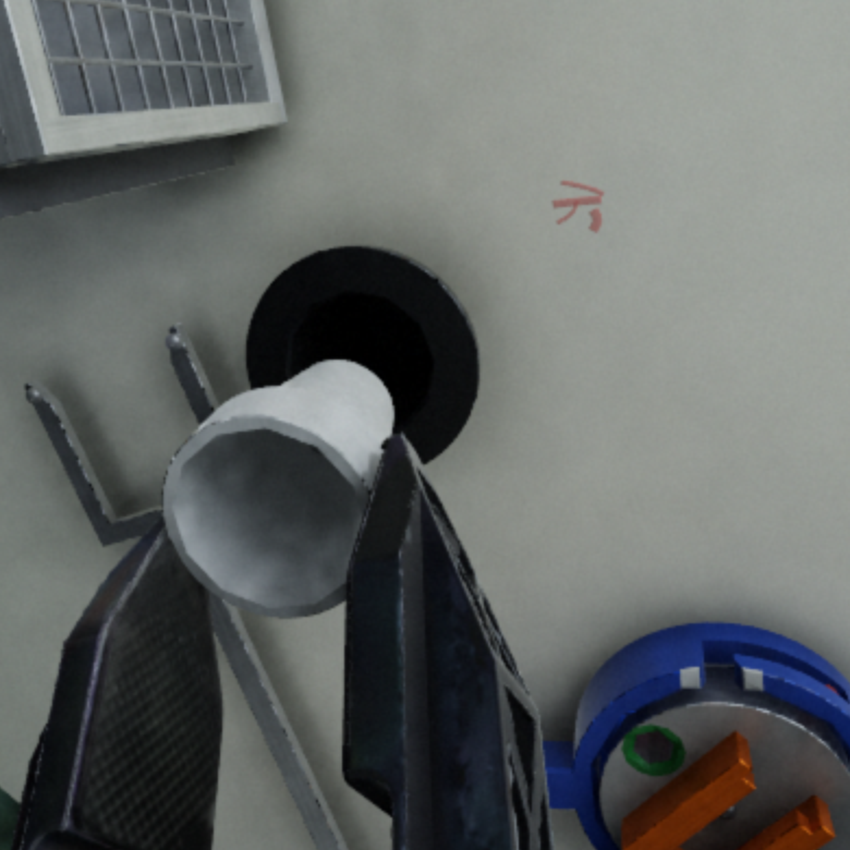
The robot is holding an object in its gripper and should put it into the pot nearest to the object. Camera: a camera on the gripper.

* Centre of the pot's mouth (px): (358, 366)
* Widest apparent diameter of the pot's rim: 147 px
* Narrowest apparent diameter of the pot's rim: 135 px
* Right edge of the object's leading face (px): (395, 414)
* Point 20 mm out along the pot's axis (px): (330, 396)
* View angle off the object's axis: 26°
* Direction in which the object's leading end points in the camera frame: [0.24, -0.35, 0.91]
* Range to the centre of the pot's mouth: 19.9 cm
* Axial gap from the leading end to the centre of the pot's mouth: 22.1 mm
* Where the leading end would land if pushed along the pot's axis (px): (370, 376)
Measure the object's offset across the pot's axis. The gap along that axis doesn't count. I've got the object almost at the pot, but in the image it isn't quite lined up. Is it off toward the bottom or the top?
bottom
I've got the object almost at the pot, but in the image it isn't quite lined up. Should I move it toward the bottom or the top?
top
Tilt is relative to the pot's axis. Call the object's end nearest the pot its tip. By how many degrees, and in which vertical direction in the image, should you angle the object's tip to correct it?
3° down
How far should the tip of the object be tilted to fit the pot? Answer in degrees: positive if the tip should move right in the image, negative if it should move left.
+2°
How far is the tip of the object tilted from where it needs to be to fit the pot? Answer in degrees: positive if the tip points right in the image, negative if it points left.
-2°
